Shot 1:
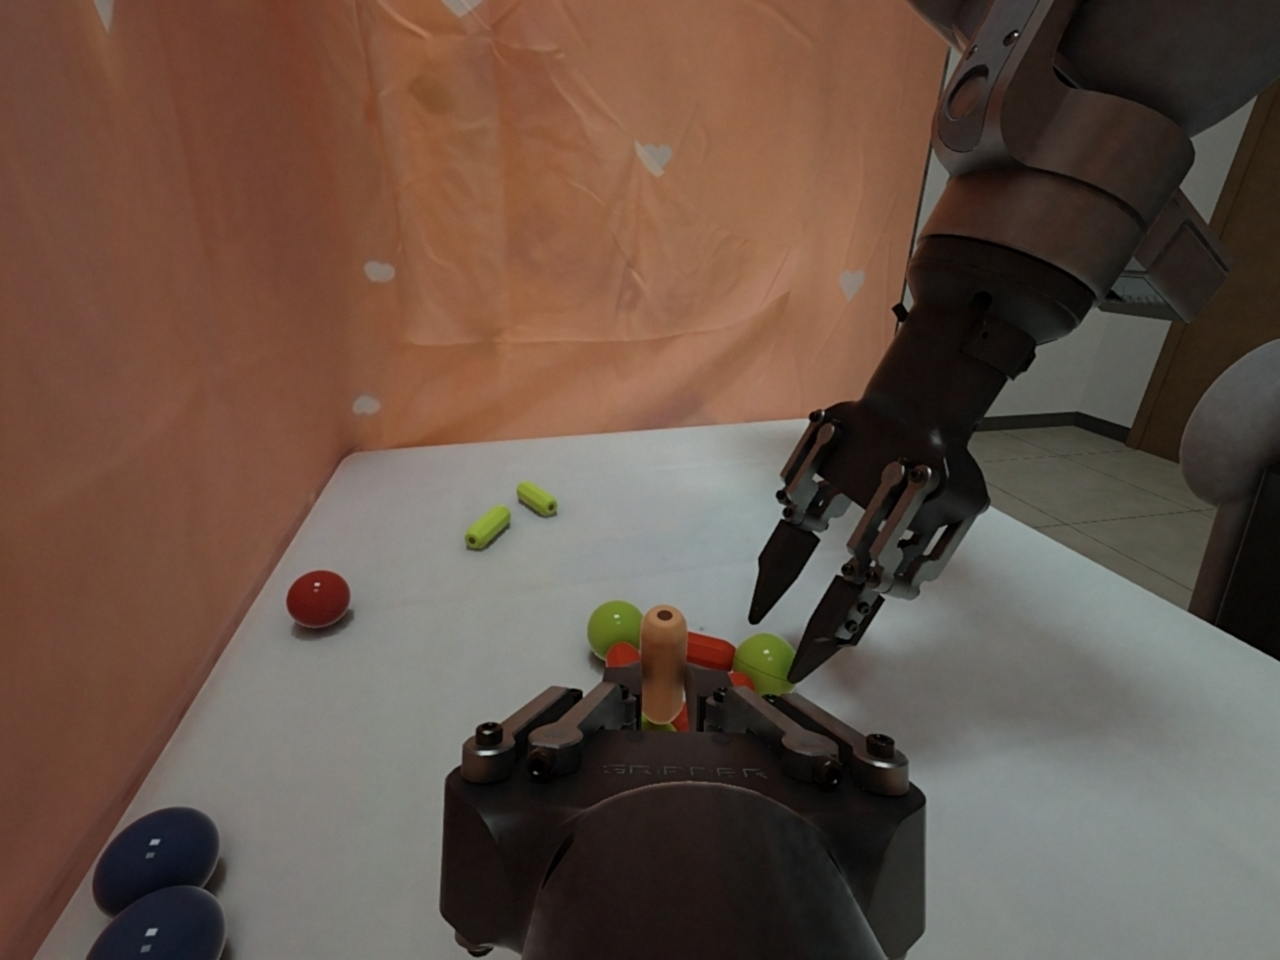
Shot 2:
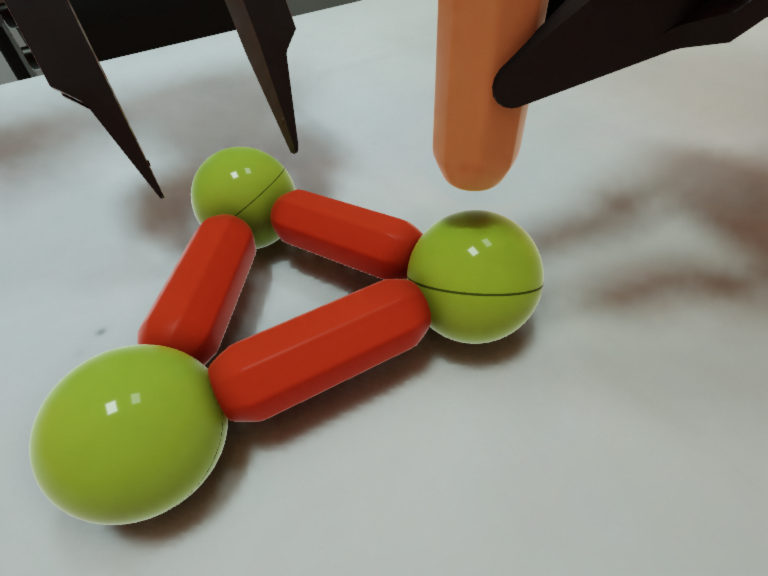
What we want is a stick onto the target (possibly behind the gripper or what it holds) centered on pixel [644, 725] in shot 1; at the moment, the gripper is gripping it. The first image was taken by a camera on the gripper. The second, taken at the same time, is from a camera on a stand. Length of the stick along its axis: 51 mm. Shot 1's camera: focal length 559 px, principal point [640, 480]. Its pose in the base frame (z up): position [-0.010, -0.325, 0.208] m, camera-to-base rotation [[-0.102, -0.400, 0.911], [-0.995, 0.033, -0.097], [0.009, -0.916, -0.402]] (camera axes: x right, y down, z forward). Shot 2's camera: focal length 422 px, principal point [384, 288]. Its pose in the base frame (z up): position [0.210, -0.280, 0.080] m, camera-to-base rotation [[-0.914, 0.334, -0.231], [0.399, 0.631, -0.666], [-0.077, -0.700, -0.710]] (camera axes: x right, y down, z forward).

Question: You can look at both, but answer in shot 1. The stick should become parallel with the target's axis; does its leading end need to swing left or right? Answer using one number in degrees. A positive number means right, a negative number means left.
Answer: 1
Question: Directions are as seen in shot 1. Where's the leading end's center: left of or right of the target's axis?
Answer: right
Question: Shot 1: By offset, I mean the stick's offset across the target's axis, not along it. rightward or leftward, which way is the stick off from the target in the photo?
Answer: rightward
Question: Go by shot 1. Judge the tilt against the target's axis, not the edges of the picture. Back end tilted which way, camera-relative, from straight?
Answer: Toward the camera.
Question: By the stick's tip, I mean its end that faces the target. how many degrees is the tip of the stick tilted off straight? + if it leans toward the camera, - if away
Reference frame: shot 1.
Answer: -2°
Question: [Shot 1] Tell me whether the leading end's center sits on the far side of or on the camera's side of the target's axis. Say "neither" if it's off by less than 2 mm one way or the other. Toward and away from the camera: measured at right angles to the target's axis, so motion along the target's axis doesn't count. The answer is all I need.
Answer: neither
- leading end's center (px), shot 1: [660, 712]
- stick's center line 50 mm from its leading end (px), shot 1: [664, 616]
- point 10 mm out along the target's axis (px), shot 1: [644, 707]
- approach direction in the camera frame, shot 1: [-0.01, 0.92, 0.40]
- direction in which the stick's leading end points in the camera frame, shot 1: [-0.02, 0.90, 0.44]
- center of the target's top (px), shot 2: [478, 223]
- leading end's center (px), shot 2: [472, 177]
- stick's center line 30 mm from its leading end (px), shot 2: [489, 27]
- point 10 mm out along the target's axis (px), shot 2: [482, 186]
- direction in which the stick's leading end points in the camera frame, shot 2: [0.04, 0.72, 0.70]
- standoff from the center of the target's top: 8.4 mm
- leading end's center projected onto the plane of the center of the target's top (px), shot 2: [469, 208]
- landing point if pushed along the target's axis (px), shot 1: [659, 727]
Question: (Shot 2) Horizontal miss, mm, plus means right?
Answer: -2.4 mm
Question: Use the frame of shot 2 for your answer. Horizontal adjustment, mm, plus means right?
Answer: 2.4 mm
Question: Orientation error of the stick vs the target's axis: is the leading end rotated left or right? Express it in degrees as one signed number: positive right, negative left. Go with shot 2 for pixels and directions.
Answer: -2
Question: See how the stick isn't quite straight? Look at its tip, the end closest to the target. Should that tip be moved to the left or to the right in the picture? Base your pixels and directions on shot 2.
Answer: Right
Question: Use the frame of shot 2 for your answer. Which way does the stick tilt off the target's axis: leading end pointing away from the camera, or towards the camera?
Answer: towards
